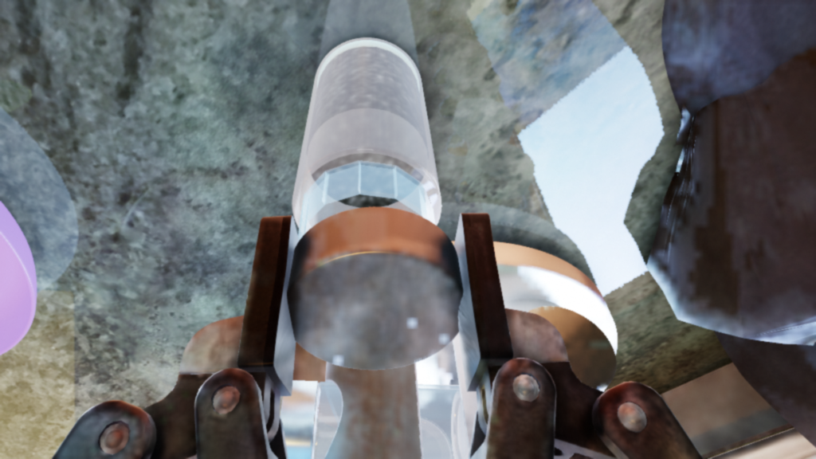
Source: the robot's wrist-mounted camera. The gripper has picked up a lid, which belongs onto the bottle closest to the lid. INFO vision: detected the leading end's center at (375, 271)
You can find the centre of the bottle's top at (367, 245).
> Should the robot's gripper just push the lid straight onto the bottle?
Not yet. Tilt the lid's back end 2° to the far side, pivoting on its leading end. Shift the lid 2.1 mm left and 2.4 mm to the near side. Then push it straight on.

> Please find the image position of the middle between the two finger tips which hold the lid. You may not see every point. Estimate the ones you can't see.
(374, 233)

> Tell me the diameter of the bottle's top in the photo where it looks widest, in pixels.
139 px

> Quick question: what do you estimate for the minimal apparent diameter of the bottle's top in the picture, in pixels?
100 px

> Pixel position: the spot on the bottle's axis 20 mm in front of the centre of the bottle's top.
(367, 304)

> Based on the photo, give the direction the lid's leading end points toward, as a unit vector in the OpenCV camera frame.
[-0.06, -0.65, 0.76]

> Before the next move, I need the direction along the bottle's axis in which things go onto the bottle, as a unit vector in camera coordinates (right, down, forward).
[-0.06, -0.67, 0.74]

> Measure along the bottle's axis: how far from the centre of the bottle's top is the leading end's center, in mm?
7.2 mm

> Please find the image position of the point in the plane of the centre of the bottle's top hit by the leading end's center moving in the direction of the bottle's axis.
(375, 251)
